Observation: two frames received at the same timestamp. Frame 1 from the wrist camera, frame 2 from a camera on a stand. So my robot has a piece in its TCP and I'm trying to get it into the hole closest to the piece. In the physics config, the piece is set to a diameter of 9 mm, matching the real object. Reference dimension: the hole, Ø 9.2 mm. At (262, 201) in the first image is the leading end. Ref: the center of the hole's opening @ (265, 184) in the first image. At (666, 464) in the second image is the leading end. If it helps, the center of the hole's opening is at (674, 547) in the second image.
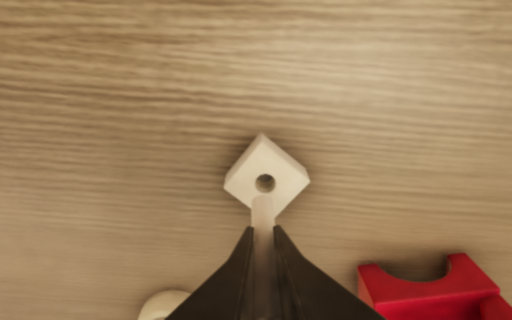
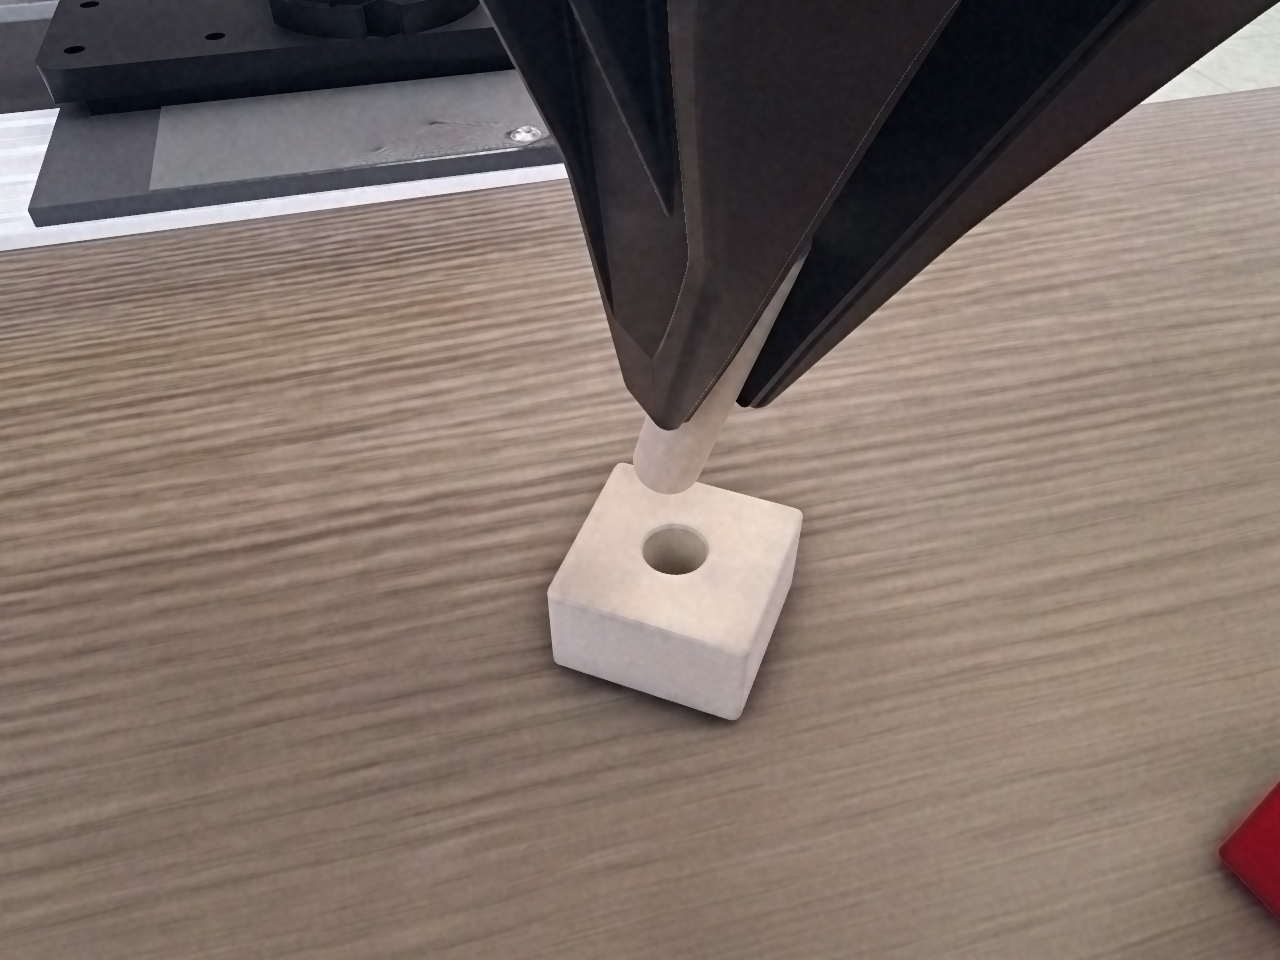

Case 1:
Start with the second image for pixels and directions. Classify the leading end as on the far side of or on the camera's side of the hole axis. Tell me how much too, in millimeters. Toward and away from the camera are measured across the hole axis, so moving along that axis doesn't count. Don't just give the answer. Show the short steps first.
The second image: leading end at (666, 464), hole at (674, 547)
The first image: leading end at (262, 201), hole at (265, 184)
Let g be the gap along the axis, d the offset away from the second image's camera, and s the offset to the right in the second image
s ≈ -1.6 mm
In the second image it looks 10.8 mm out along the axis: 0.67 g + 0.74 d + 0.01 s = 10.8
In the first image it looks 7.1 mm out along the axis: 0.41 g - 0.82 d + 0.39 s = 7.1
Solving: g = 17.1 mm, d = -0.9 mm
Answer: 0.9 mm to the camera's side
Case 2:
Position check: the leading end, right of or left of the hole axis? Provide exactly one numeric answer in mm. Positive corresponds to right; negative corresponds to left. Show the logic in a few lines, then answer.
Leading end at (666, 464), hole at (674, 547)
Gap along the axis ≈ 17.2 mm
Pushed straight in, it lands at (663, 551)
Its miss has a component of 11.0 px left
Scale that way ≈ 6.97 px/mm
Offset = 11.0 / 6.97 = 1.6 mm
Answer: -1.6
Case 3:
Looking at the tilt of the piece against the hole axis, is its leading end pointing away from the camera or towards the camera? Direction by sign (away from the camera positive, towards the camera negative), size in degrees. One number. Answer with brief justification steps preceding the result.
If it were straight, the piece would be seen about 47° from end-on
It's seen about 27° from end-on
Its back end leans 47 - 27 = 20° towards the camera, so its leading end points away from the camera
Answer: +20
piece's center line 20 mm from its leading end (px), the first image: (264, 243)
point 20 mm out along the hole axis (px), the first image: (266, 204)
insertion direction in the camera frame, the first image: [0.00, -0.34, 0.94]
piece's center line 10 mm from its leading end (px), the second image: (680, 429)
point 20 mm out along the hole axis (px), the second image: (679, 443)
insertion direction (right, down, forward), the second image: [0.00, 0.72, 0.70]
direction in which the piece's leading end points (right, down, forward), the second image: [-0.15, 0.41, 0.90]
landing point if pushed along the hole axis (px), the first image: (261, 184)
